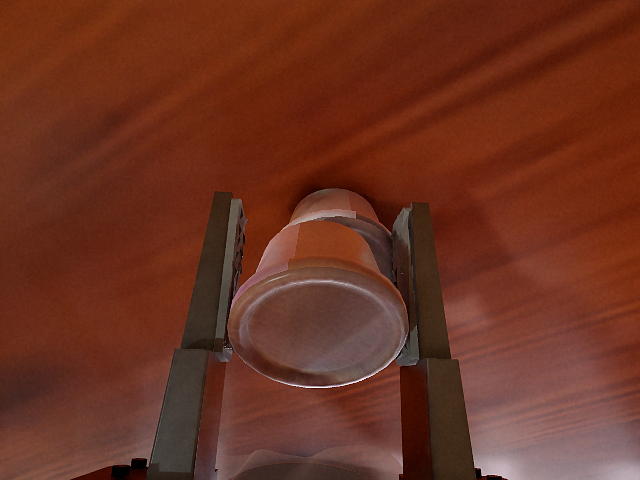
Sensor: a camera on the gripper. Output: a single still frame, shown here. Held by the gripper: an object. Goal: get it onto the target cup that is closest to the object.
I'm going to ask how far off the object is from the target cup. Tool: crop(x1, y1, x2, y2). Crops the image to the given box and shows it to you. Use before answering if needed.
crop(150, 50, 460, 360)
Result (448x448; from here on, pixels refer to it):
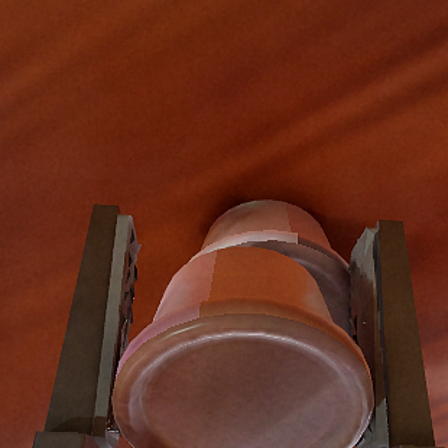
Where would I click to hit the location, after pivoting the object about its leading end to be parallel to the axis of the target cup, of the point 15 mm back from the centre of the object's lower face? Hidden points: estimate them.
(241, 366)
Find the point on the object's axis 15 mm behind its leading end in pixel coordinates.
(243, 365)
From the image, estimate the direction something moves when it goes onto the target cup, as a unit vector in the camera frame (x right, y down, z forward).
[0.01, -0.62, 0.78]
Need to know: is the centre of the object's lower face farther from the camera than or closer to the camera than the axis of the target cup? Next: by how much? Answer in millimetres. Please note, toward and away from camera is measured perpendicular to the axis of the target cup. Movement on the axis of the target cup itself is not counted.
11.2 mm closer
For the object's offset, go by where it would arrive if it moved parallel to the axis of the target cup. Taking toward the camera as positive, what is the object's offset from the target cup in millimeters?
11.2 mm
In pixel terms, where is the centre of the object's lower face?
(242, 308)
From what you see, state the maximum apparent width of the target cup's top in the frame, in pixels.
195
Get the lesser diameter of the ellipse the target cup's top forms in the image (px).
144
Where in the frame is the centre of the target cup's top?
(266, 322)
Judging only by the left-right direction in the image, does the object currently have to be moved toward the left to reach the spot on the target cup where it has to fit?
No
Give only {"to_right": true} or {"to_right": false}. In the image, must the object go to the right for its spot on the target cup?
{"to_right": true}
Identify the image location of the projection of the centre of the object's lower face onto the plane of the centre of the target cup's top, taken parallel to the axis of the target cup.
(243, 281)
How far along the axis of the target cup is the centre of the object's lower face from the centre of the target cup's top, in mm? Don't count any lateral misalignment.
8.1 mm
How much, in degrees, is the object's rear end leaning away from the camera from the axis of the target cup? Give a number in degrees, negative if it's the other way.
-1
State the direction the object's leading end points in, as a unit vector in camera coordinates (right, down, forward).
[0.00, -0.61, 0.79]
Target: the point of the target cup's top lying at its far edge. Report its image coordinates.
(265, 388)
